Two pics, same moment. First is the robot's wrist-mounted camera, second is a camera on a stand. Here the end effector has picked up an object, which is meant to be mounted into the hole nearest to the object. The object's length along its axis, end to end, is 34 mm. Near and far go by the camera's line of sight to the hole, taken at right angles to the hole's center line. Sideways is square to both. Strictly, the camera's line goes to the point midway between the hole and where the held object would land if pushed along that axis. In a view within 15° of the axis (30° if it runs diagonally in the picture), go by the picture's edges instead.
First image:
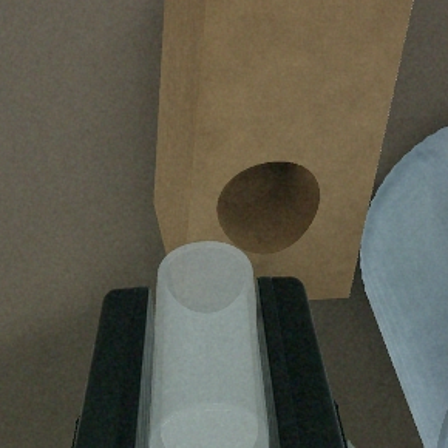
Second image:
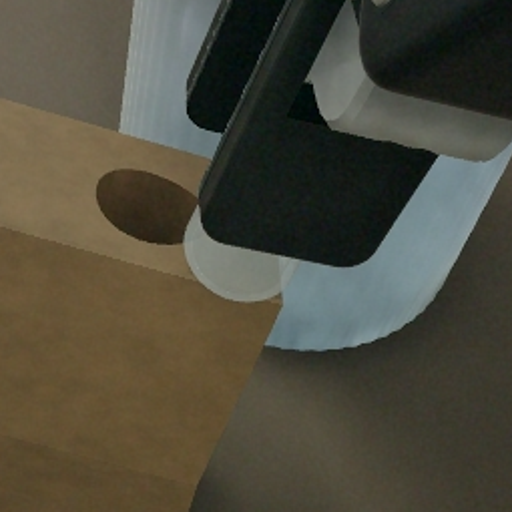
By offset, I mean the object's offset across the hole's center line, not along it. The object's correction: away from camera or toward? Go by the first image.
Toward the camera.

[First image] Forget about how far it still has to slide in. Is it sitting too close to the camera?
No

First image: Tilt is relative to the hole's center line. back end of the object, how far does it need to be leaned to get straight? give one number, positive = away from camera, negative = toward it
+3.7°

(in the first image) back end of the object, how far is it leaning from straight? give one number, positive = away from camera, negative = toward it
-3.7°

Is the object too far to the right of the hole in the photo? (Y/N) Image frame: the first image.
N

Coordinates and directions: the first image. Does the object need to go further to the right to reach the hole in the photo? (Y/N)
Y

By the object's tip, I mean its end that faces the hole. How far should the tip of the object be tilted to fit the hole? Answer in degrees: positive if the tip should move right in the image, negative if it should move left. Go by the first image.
-9.3°
